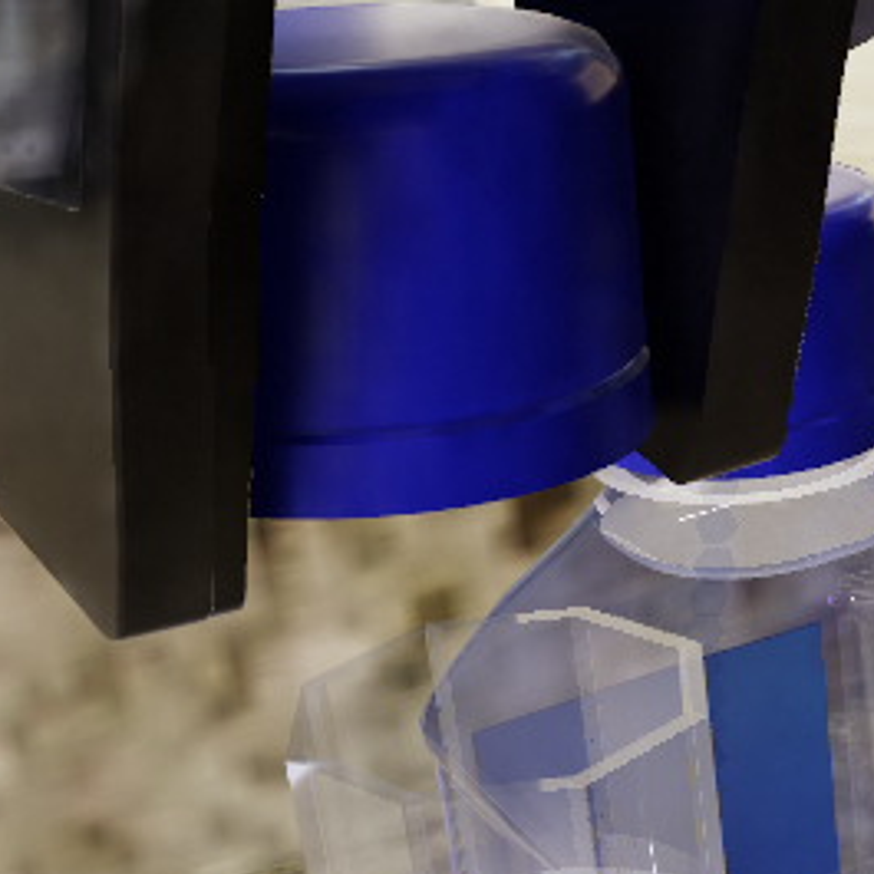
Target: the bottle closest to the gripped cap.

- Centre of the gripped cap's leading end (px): [380, 434]
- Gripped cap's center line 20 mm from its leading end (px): [343, 80]
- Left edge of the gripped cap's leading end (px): [99, 455]
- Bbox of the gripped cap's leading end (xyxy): [100, 363, 652, 519]
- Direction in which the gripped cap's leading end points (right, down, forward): [0.02, 0.91, 0.41]
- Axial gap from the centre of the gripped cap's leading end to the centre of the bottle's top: 15.6 mm
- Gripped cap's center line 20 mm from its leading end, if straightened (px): [323, 86]
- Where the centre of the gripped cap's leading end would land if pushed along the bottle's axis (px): [419, 674]
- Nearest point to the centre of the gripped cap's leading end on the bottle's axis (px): [463, 453]
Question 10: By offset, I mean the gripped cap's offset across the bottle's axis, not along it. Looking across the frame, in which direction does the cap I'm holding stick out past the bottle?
To the left.
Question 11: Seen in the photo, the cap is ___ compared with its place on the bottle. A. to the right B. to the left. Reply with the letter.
B
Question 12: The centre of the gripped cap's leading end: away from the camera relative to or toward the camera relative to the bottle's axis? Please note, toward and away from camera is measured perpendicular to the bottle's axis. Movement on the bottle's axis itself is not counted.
Away
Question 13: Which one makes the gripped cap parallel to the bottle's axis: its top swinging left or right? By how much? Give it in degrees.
Left, 3.2 deg
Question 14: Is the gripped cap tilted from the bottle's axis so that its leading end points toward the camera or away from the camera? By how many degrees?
Toward, 3.8 deg
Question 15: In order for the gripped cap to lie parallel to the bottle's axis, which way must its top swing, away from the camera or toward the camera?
Toward
